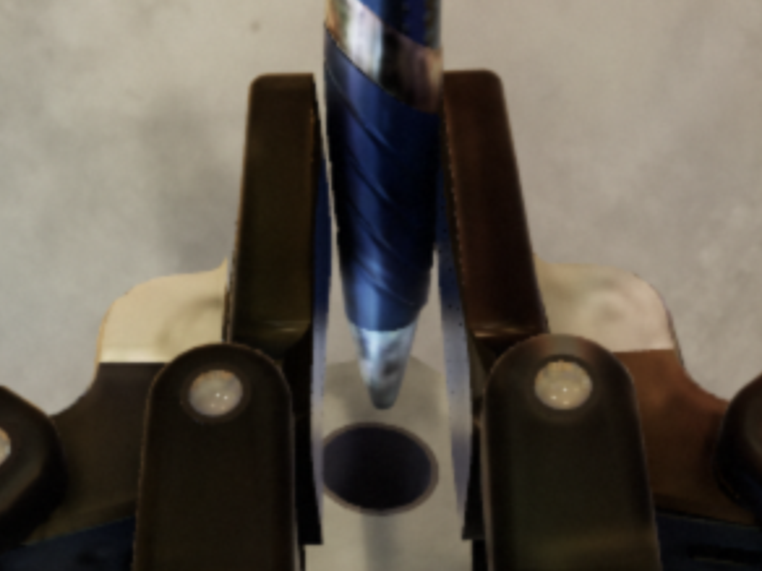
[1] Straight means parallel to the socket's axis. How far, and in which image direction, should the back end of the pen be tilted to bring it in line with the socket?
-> 6° to the right

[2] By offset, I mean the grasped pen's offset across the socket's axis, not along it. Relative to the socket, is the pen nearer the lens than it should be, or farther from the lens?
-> Farther

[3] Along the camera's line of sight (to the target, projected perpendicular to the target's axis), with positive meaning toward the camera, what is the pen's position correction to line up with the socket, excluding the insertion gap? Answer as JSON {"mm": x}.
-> {"mm": 7.0}

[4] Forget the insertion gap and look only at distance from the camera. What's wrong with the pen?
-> Too far from the camera.
